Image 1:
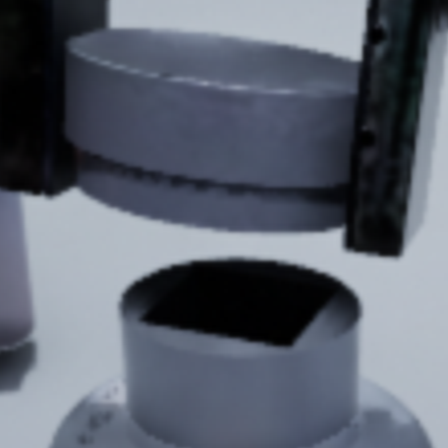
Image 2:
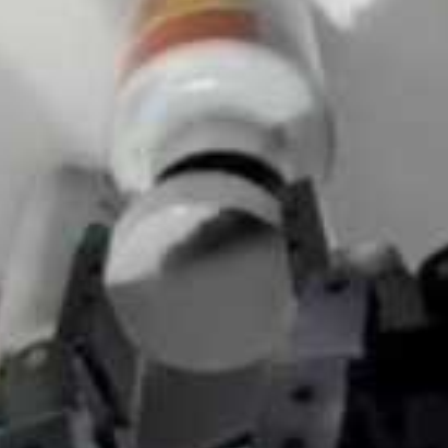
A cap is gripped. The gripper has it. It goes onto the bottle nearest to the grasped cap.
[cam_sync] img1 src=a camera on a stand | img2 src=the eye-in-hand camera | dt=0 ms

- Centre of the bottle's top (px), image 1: (241, 304)
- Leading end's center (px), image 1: (221, 195)
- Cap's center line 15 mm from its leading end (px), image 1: (228, 70)
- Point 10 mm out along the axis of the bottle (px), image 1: (240, 230)
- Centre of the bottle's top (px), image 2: (220, 210)
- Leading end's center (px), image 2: (206, 249)
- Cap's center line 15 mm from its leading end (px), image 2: (206, 289)
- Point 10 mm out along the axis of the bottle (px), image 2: (220, 239)
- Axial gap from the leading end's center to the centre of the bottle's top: 1.38 cm
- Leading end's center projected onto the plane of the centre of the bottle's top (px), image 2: (206, 209)
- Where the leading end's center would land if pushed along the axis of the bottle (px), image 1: (223, 298)
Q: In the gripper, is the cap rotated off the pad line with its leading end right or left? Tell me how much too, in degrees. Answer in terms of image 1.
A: 0°
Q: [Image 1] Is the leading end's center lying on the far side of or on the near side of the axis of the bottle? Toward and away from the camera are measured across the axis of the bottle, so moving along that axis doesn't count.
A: Far side
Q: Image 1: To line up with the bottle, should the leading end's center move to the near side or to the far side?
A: Near side
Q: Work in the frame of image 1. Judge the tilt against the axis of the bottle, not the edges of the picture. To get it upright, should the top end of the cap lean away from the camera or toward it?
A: toward
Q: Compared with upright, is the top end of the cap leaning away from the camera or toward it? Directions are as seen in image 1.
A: away
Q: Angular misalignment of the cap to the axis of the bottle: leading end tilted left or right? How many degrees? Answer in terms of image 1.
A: Left, 5°
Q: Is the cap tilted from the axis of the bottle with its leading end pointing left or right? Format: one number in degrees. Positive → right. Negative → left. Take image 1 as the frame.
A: -5
